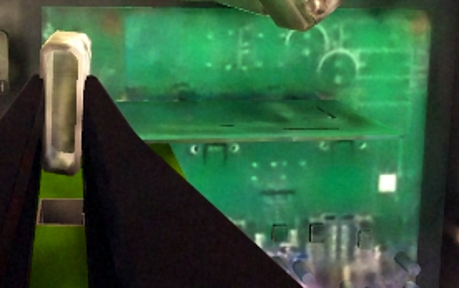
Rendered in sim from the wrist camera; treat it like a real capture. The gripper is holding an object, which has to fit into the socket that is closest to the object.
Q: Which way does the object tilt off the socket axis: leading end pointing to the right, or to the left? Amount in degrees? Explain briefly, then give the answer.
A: Leading end at (63, 162)
30 mm back along its center line: (66, 58)
If it were straight, that would be at (65, 52)
The difference has a component of 1.2 px to the right
At about 3.81 px/mm, that's 1.2 / 3.81 = 0.3 mm
Its back end leans asin(0.3 / 30) = 1° that way, so its leading end points to the left
So: 1° left
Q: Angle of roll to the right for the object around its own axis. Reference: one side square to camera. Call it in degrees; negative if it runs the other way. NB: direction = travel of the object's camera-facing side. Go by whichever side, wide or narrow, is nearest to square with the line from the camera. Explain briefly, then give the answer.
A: Across its leading end, its midline runs from (44, 159) to (82, 165)
Square to the camera, that would run from (43, 161) to (82, 162)
So it's rolled about 12° to the left
So: -12
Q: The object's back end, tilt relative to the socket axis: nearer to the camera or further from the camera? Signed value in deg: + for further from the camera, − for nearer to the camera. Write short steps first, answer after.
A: If it were straight, the object would be seen about 63° from end-on
It's seen about 55° from end-on
Its back end leans 63 - 55 = 8° nearer to the camera, so its leading end points further from the camera
So: -8
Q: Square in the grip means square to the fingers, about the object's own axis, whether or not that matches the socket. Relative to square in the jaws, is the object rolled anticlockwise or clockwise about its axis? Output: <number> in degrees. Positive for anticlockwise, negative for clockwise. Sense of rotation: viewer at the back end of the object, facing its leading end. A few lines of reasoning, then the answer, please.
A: Across its leading end, its midline runs from (44, 159) to (82, 165)
Square in the fingers, that would run from (43, 162) to (82, 162)
So it's rolled about 13° clockwise
So: -13
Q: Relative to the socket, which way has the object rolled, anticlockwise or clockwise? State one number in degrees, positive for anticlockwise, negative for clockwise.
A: -11
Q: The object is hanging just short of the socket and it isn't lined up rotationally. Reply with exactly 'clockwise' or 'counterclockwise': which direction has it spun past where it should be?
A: clockwise
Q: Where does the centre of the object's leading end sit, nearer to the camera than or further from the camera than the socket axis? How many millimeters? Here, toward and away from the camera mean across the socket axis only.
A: 4.2 mm nearer
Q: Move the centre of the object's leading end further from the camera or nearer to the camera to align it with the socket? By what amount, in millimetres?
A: 4.2 mm further
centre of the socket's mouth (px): (62, 211)
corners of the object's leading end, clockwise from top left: (49, 148), (85, 153), (78, 177), (39, 171)
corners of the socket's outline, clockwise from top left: (42, 199), (84, 199), (84, 224), (38, 223)
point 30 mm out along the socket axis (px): (64, 107)
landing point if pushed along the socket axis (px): (61, 220)
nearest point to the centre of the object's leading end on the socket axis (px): (63, 154)
